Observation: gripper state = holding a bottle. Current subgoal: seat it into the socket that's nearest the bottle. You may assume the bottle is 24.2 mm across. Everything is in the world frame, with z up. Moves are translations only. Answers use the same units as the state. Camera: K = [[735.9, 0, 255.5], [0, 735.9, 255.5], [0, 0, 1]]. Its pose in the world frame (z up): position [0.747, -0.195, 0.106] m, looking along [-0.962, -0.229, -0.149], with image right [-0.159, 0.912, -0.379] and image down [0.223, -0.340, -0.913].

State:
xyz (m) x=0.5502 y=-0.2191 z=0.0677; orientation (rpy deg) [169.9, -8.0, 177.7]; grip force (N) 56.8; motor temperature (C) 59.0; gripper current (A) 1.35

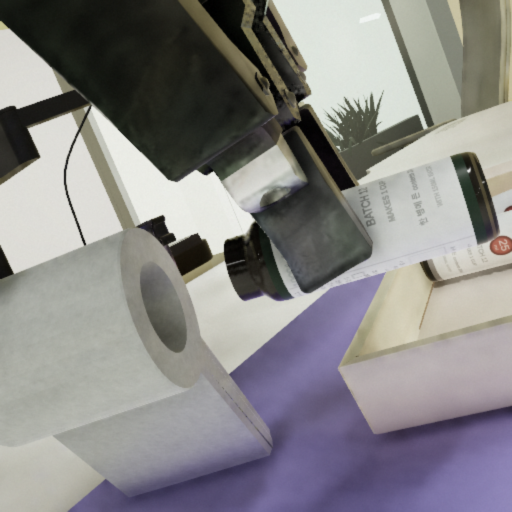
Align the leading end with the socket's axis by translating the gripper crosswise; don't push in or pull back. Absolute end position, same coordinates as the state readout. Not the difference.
x=0.5506 y=-0.2191 z=0.0651
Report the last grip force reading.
56.8 N
